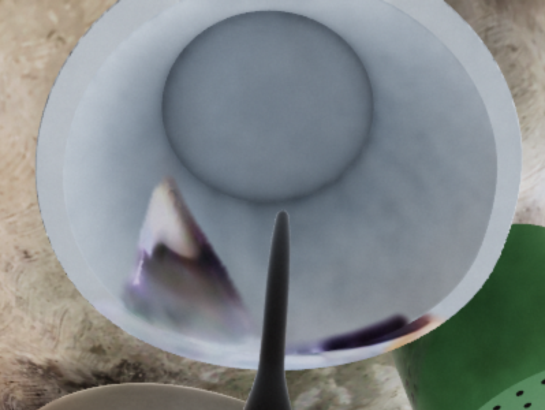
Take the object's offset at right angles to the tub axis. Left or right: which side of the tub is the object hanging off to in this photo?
left

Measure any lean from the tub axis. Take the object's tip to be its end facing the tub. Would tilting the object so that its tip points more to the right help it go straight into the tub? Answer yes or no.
no

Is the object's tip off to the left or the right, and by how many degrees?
The right, 5°

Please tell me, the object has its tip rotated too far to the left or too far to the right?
Too far to the right.

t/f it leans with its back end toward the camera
true

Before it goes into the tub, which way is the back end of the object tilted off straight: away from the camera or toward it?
The back end is tilted 6° toward the camera.

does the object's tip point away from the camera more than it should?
yes
